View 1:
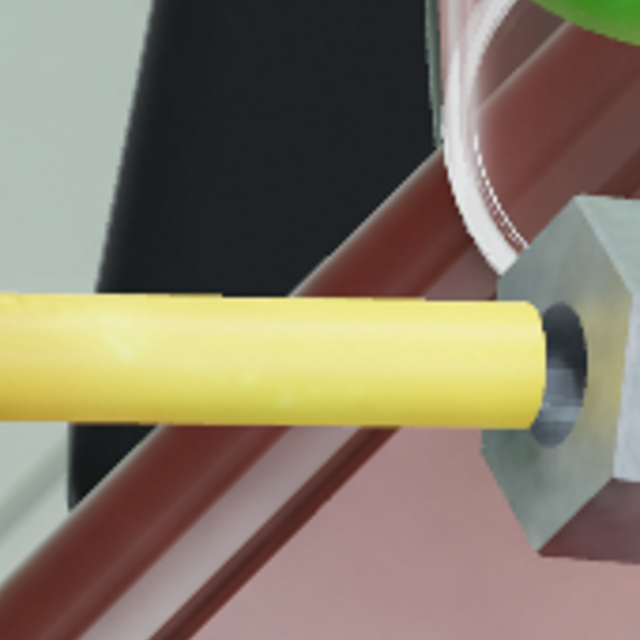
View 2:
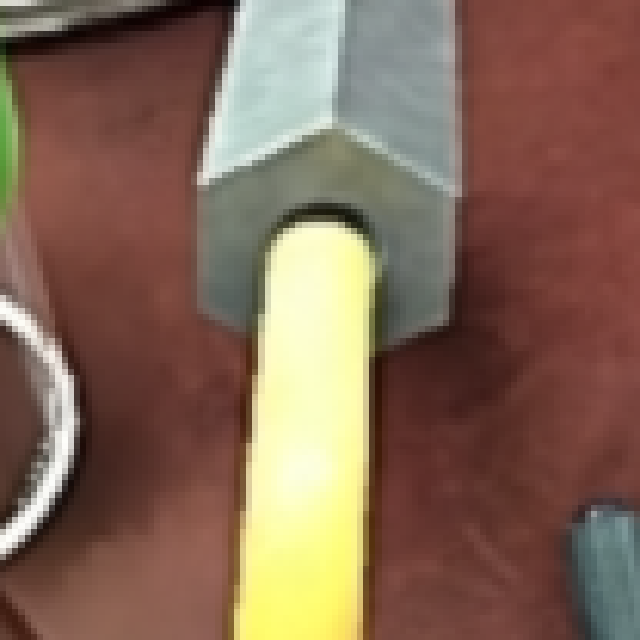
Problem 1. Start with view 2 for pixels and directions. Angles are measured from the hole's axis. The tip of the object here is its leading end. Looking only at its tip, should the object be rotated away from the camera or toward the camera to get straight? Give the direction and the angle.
Away from the camera, 7.6°
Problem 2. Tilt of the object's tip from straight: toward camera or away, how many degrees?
Toward, 7.6°
